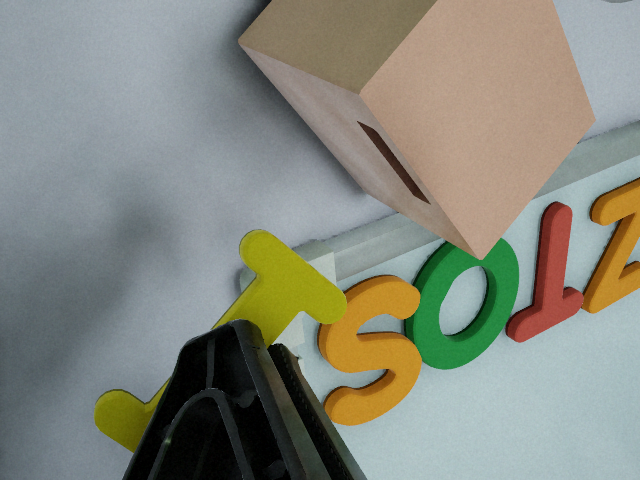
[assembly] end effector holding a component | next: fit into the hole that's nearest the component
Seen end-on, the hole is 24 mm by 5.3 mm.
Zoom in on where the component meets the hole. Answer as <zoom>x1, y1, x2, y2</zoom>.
<zoom>160, 0, 520, 360</zoom>
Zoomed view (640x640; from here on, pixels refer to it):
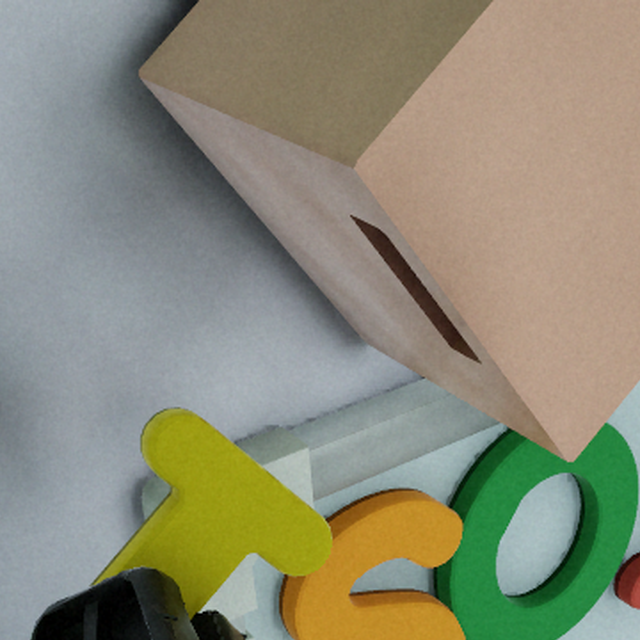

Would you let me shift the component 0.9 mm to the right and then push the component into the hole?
No. Roll the component 27° clockwise, as seen from its rear end. Then make that move, and slide it straight in.

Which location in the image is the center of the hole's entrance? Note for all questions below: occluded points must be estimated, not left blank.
[420, 294]

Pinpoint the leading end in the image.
[264, 466]

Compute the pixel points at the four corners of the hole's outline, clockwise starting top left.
[348, 213], [382, 230], [484, 366], [451, 348]

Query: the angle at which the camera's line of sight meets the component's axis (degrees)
88°

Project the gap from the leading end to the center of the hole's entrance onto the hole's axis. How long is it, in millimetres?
23.7 mm

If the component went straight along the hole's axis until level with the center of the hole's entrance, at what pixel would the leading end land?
[412, 288]

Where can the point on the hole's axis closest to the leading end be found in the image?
[271, 472]
